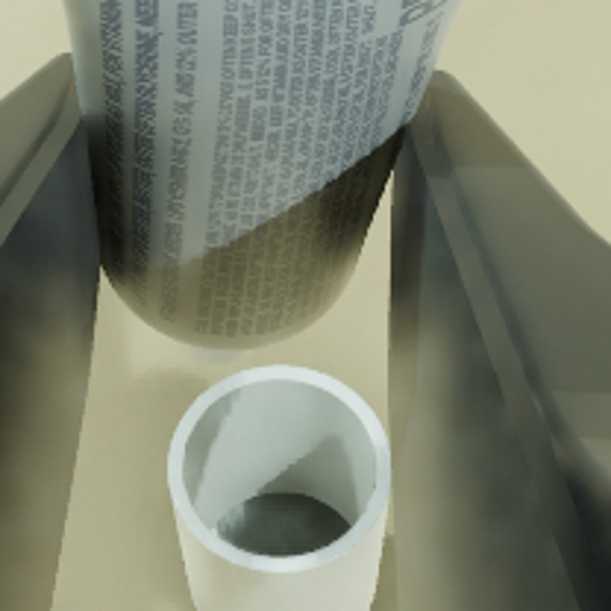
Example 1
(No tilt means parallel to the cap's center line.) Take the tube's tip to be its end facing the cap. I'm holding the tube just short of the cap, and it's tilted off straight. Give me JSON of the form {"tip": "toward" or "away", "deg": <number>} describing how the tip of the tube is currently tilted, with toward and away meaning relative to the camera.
{"tip": "away", "deg": 8.1}

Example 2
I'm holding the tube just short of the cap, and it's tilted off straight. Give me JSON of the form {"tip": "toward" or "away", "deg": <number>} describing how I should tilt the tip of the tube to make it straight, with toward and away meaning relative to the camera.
{"tip": "toward", "deg": 8.1}

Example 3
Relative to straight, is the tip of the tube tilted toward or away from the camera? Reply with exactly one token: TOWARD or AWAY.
AWAY

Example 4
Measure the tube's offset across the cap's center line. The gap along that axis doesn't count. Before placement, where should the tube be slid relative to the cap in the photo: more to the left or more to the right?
It should be slid more to the right.

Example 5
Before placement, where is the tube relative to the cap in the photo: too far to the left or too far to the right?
It's too far to the left.

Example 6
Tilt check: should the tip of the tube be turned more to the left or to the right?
right

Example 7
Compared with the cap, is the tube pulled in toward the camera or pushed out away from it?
Pushed out

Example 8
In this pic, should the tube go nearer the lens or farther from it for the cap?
Nearer

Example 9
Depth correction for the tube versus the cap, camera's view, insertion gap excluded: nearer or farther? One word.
nearer
